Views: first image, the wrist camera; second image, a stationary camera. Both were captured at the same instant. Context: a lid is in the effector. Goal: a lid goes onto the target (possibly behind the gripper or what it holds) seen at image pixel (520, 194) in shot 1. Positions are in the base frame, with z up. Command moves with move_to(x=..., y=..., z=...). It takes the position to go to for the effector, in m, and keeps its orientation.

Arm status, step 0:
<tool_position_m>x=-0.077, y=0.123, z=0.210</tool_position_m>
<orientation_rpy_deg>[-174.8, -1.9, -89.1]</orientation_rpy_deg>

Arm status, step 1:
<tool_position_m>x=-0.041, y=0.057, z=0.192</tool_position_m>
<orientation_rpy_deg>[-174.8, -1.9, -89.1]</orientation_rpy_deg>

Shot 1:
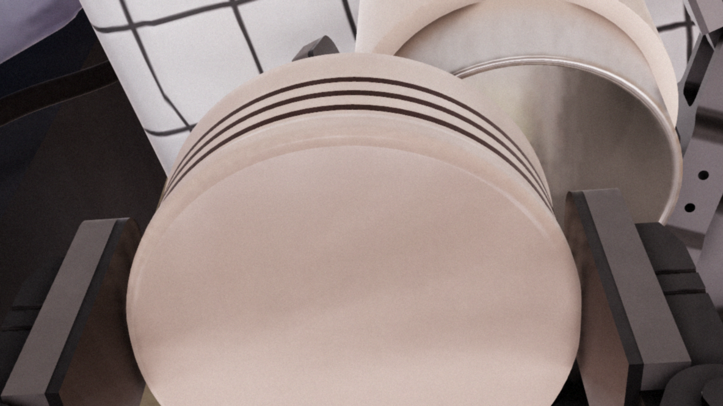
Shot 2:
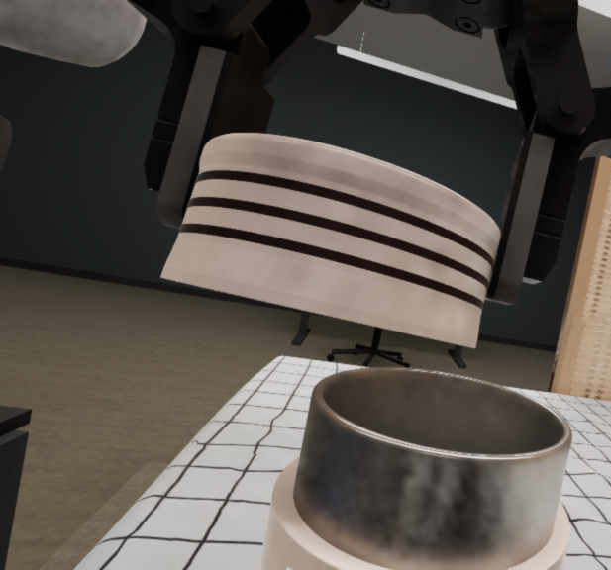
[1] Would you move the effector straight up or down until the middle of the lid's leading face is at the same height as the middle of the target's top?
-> move_to(x=-0.041, y=0.057, z=0.179)
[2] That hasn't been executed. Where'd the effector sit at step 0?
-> x=-0.077, y=0.123, z=0.210
